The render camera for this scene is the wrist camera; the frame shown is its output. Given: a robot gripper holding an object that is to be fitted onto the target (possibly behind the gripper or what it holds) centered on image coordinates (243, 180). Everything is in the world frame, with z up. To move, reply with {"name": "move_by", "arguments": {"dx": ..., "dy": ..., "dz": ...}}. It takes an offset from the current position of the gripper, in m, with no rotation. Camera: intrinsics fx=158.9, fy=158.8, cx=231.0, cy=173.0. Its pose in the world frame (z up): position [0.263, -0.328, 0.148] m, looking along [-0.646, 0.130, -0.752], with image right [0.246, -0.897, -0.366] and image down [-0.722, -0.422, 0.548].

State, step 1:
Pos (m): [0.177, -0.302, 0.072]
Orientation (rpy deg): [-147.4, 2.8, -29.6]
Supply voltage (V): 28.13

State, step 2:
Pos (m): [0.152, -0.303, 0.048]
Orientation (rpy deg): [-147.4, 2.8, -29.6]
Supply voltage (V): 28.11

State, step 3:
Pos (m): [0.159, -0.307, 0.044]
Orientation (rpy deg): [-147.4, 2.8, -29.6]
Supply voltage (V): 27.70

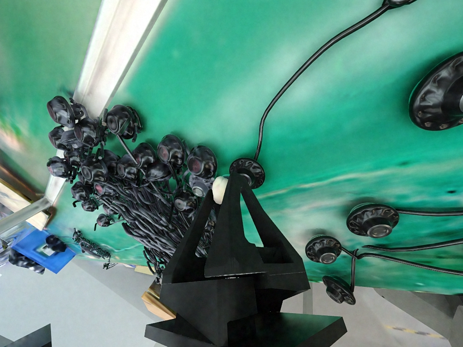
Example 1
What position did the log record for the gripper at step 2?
[0.152, -0.303, 0.048]

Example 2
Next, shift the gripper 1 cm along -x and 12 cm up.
{"name": "move_by", "arguments": {"dx": -0.010, "dy": 0.000, "dz": 0.120}}
